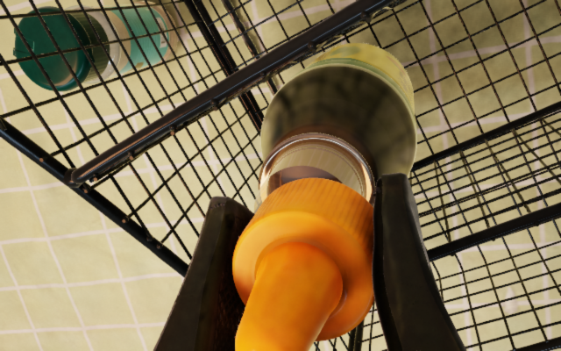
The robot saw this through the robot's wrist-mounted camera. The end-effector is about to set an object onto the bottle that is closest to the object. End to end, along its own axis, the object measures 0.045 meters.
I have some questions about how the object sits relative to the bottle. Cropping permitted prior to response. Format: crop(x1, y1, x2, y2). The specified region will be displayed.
crop(170, 51, 470, 351)
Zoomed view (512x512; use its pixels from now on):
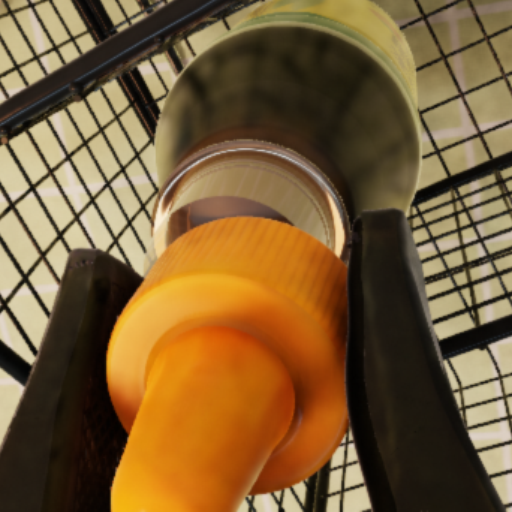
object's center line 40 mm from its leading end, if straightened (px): (190, 510)
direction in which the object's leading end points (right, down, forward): [0.27, -0.31, 0.91]
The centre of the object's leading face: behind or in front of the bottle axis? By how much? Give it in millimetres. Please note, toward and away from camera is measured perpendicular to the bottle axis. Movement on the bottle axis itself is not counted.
behind, 2.0 mm
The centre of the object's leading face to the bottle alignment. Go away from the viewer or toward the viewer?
toward
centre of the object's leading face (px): (253, 324)
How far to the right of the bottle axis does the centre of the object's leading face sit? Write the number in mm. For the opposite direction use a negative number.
+5.3
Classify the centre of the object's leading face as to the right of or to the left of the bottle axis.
right
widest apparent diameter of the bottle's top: 167 px
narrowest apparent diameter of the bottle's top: 153 px
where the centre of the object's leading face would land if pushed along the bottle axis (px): (272, 268)
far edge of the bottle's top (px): (218, 315)
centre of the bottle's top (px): (245, 245)
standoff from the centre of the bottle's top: 19.9 mm
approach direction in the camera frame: [0.22, -0.32, 0.92]
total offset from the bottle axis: 5.7 mm
